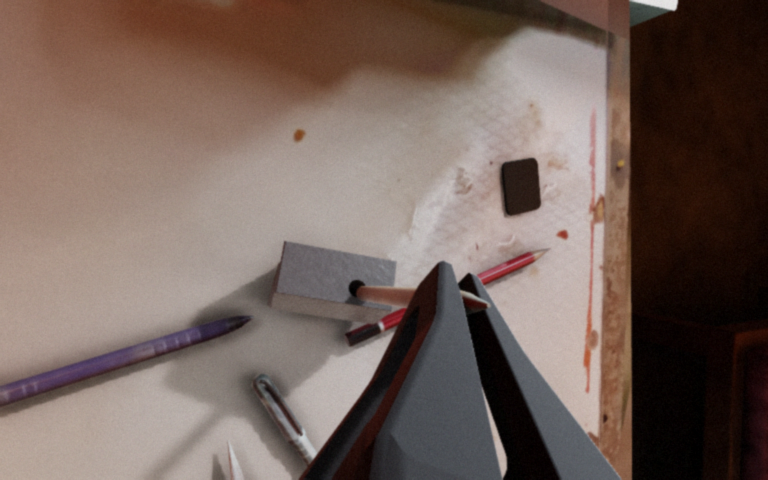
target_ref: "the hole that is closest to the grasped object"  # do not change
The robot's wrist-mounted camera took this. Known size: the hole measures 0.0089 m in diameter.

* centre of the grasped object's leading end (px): [362, 293]
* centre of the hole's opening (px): [357, 288]
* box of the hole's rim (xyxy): [348, 279, 366, 297]
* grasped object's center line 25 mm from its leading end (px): [374, 294]
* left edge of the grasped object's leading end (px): [355, 292]
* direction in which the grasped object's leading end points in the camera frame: [-0.26, 0.08, 0.96]
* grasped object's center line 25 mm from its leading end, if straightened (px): [374, 280]
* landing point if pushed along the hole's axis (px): [362, 293]

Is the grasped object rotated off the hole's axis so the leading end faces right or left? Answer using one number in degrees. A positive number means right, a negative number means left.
-1

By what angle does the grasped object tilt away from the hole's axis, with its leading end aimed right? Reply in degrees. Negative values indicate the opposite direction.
-1

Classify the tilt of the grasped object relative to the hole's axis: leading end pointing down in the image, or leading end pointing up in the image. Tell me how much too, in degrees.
14 degrees up

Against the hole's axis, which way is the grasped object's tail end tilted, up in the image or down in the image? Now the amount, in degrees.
14 degrees down

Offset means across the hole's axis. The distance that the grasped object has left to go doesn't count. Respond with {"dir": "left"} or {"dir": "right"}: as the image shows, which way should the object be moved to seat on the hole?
{"dir": "left"}

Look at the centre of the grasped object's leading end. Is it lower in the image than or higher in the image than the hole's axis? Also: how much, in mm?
2.6 mm lower

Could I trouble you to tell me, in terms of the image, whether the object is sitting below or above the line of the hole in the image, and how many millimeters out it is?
Below, 2.6 mm
